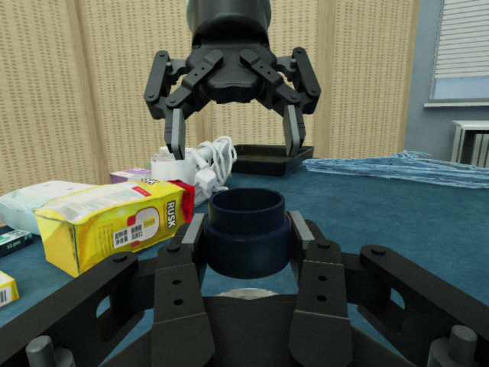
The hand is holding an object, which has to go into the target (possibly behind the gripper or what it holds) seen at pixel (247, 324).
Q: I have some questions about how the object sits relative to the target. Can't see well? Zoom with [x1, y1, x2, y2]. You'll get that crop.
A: [150, 87, 430, 367]
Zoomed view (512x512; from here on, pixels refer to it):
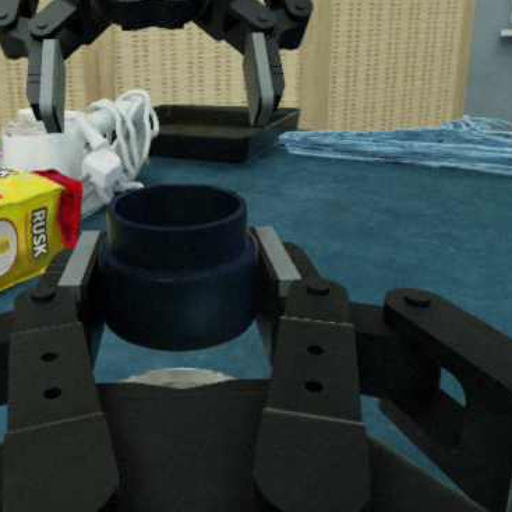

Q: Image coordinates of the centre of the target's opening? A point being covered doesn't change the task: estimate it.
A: [178, 433]

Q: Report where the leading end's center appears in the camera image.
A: [179, 311]

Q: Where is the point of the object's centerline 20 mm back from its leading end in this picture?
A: [177, 243]

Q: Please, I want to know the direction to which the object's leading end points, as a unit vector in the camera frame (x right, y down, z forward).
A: [0.03, 0.96, 0.28]

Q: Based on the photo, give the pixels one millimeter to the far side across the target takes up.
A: 3.0

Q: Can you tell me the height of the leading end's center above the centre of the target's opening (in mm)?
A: 21.5

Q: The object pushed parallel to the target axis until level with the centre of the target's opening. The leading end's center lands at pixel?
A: [181, 379]

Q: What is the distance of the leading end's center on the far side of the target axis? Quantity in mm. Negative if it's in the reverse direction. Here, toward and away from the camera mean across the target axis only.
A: 21.1

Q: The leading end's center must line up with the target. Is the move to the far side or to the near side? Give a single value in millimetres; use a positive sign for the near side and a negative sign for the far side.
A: 21.1

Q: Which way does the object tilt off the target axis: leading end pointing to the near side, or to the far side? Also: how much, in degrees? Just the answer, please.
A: 1° to the far side
